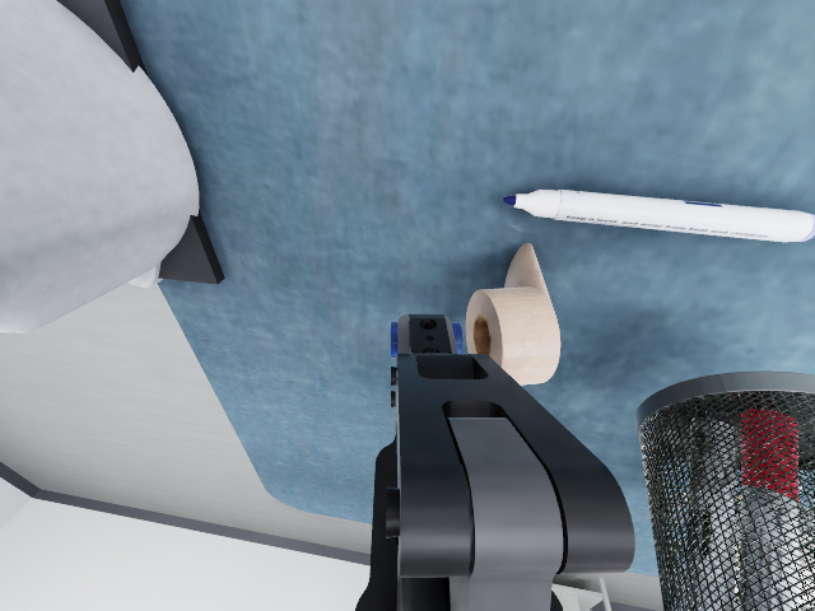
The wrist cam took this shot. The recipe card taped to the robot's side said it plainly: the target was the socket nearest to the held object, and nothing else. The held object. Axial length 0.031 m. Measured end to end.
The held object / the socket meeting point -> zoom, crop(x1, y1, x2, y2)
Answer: crop(380, 250, 550, 420)
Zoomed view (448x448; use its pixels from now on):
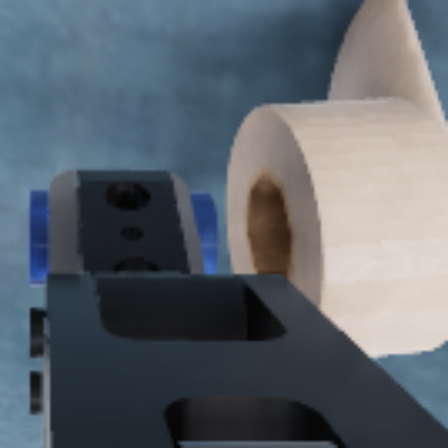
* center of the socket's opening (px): (267, 233)
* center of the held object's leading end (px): (209, 237)
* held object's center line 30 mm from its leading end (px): (35, 237)
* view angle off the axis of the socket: 69°
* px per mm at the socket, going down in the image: 5.6
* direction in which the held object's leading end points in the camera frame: [1.00, 0.00, 0.05]
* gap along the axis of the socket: 12.0 mm
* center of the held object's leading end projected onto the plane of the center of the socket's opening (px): (275, 232)
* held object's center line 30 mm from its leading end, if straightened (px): (37, 250)

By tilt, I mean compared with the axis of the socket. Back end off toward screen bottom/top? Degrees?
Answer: Toward screen top, 4°

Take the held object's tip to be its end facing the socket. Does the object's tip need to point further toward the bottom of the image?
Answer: No

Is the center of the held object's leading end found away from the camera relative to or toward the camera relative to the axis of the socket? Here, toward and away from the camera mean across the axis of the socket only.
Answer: toward
